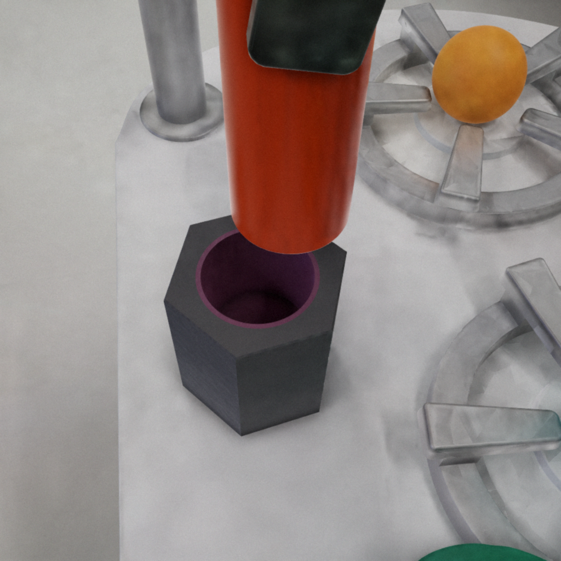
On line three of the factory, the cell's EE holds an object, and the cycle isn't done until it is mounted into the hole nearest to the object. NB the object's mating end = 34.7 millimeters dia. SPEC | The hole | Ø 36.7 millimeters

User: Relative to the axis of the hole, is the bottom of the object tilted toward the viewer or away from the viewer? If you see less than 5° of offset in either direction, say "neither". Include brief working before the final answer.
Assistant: Bottom at (290, 207)
30 mm back along its center line: (292, 131)
If it were straight, that would be at (294, 131)
The difference has a component of 0.1 px toward the viewer
At about 2.78 px/mm, that's 0.1 / 2.78 = 0.0 mm
Its back end leans asin(0.0 / 30) = 0° that way
So: neither
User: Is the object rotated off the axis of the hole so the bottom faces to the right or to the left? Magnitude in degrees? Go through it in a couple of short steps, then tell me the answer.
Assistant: Bottom at (290, 207)
30 mm back along its center line: (292, 131)
If it were straight, that would be at (294, 131)
The difference has a component of 1.1 px to the left
At about 3.92 px/mm, that's 1.1 / 3.92 = 0.3 mm
Its back end leans asin(0.3 / 30) = 1° that way, so its bottom points to the right
So: Right, 1°
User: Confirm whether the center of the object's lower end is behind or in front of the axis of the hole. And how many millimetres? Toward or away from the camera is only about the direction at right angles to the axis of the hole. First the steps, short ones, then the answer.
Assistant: Bottom at (290, 207), hole at (257, 274)
Gap along the axis ≈ 28.3 mm
Pushed straight in, it lands at (287, 263)
Its miss has a component of 11.5 px away from the viewer
Scale that way ≈ 2.53 px/mm
Offset = 11.5 / 2.53 = 4.5 mm
So: Behind, 4.5 mm
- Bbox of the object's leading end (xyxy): [230, 163, 349, 255]
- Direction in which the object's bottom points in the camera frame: [-0.01, 0.56, 0.83]
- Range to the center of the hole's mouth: 22.0 cm
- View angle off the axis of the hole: 34°
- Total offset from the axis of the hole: 10.5 mm
